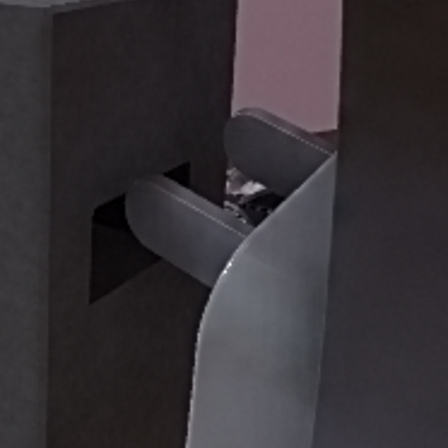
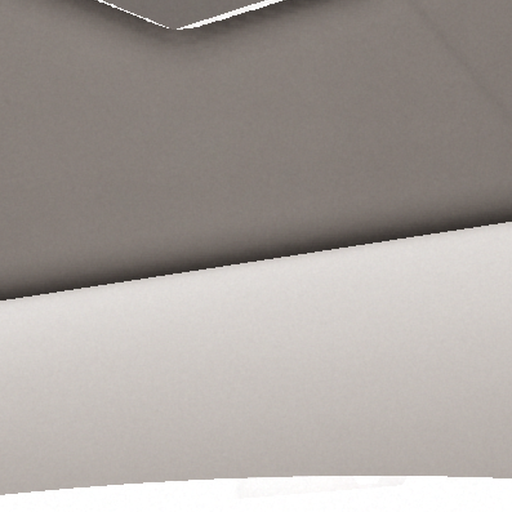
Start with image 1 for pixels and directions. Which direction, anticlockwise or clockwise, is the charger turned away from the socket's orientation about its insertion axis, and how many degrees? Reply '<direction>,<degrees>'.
anticlockwise,15.6
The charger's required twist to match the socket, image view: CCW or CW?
CW
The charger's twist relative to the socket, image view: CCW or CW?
CCW
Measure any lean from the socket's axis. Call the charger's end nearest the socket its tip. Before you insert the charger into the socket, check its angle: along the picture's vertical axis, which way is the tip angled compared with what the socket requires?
Up
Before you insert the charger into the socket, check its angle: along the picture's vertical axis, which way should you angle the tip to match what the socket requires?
Down
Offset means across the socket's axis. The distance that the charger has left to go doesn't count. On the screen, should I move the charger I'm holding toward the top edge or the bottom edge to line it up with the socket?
bottom
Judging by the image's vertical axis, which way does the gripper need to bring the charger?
Down
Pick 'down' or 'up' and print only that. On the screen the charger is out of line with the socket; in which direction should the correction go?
down
